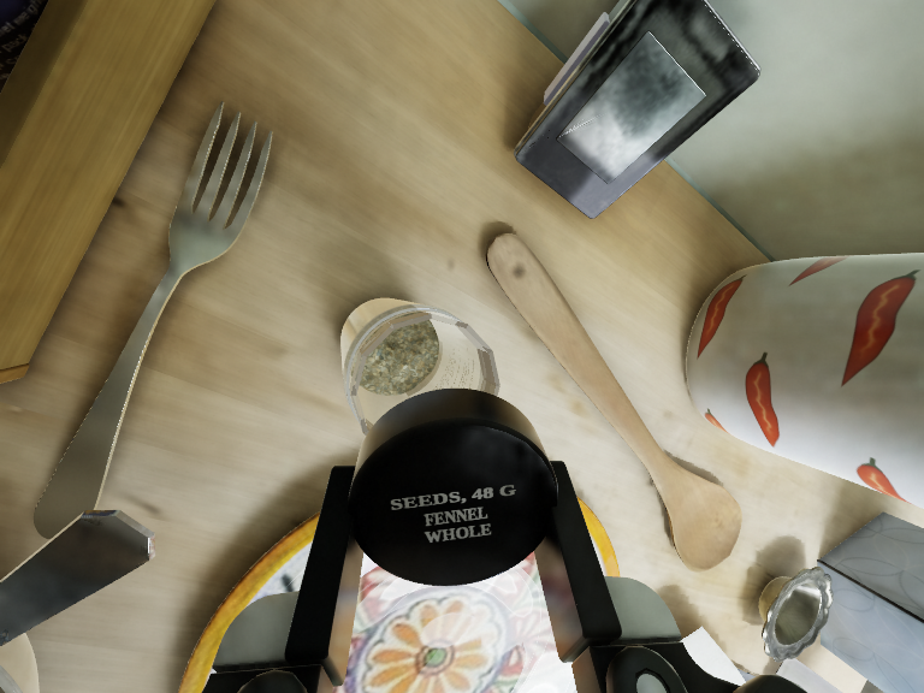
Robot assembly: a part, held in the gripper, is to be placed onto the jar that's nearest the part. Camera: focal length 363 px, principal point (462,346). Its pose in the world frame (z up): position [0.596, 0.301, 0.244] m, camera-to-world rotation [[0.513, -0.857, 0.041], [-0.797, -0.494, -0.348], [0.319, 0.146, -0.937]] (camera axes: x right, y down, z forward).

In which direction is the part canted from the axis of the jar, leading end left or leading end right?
Right
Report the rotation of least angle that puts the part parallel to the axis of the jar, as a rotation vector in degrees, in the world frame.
[5, 17, 0]
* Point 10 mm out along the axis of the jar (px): (440,400)
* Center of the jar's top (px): (430,390)
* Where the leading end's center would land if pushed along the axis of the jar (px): (440,452)
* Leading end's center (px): (451,471)
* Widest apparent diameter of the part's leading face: 187 px
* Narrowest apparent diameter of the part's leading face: 152 px
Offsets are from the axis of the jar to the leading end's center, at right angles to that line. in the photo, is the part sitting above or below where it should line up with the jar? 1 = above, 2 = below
2
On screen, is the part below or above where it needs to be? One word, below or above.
below
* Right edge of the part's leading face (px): (542,470)
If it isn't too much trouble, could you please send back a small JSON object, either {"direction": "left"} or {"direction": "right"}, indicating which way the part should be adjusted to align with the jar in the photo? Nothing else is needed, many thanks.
{"direction": "left"}
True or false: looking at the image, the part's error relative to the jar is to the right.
True
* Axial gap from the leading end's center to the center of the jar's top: 11 mm
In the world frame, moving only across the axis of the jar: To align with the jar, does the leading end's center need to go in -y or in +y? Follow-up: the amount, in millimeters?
+y, 12 mm
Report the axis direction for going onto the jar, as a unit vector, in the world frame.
[0.00, 0.00, -1.00]
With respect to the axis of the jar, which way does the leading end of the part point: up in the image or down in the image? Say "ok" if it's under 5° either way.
Up
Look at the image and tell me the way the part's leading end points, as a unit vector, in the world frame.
[0.29, -0.09, -0.95]
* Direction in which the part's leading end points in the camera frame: [-0.09, -0.34, 0.93]
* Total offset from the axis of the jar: 19 mm
